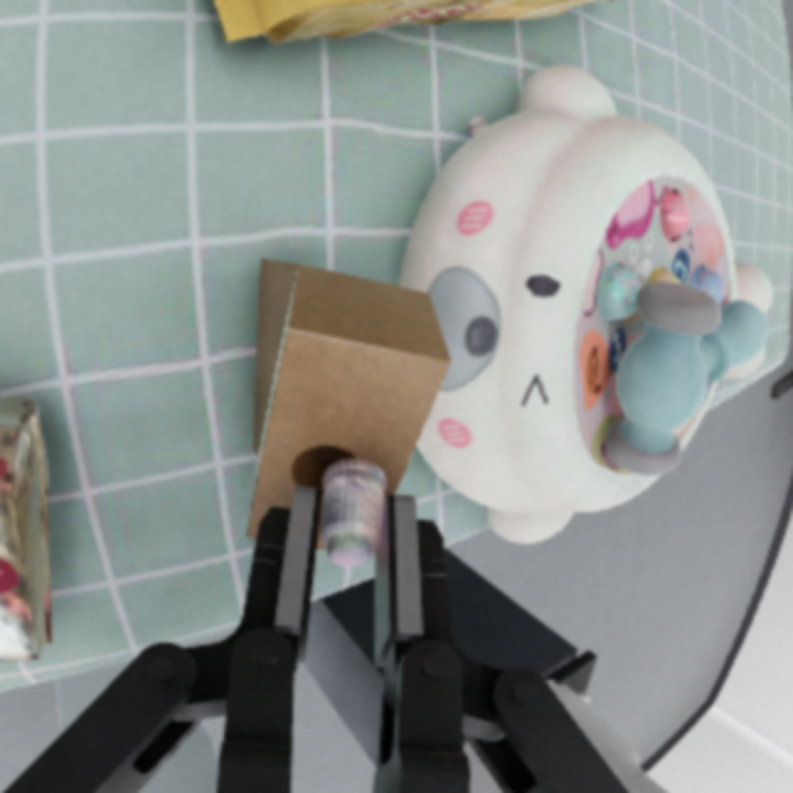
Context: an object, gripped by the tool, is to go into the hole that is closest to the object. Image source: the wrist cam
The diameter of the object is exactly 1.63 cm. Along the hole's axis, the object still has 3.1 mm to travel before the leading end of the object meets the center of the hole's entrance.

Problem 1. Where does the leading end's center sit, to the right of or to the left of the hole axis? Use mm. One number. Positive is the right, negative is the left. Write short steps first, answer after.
Leading end at (354, 478), hole at (326, 472)
Gap along the axis ≈ 3.1 mm
Pushed straight in, it lands at (354, 470)
Its miss has a component of 27.7 px to the right
Scale that way ≈ 3.78 px/mm
Offset = 27.7 / 3.78 = 7.3 mm
=> 7.3
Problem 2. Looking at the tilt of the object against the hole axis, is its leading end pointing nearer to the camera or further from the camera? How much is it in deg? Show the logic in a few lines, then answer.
If it were straight, the object would be seen about 45° from end-on
It's seen about 49° from end-on
Its tail end leans 49 - 45 = 4° further from the camera, so its leading end points nearer to the camera
=> Nearer, 4°
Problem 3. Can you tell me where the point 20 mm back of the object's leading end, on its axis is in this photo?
(350, 541)
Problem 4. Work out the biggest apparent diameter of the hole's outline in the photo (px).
71 px
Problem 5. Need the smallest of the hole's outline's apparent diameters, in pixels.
50 px
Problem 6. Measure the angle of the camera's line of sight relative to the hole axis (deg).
44°
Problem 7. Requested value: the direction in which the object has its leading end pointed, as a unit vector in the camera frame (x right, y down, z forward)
[0.04, -0.62, 0.78]
